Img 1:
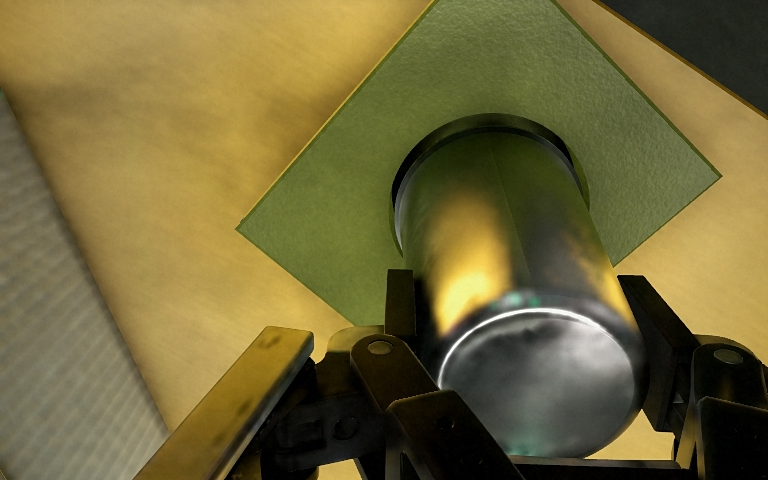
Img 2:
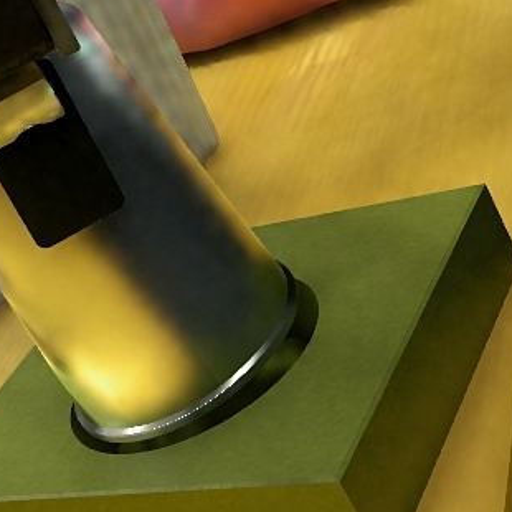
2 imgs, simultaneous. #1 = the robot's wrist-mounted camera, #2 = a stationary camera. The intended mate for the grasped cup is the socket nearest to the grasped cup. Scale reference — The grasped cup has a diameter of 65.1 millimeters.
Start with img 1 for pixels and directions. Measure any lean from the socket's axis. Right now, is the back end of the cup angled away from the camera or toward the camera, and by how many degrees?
Away from the camera, 5 degrees

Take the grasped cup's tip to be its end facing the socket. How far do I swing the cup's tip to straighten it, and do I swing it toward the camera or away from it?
5°, away from the camera
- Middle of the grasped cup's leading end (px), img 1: (487, 215)
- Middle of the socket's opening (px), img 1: (487, 212)
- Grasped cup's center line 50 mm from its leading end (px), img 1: (508, 292)
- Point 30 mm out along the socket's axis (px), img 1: (496, 245)
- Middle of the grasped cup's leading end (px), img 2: (186, 346)
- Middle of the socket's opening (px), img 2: (192, 358)
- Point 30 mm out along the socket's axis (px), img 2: (138, 264)
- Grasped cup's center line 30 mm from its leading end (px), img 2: (123, 258)
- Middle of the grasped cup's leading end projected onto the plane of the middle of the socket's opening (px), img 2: (192, 357)
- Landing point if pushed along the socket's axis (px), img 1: (487, 212)
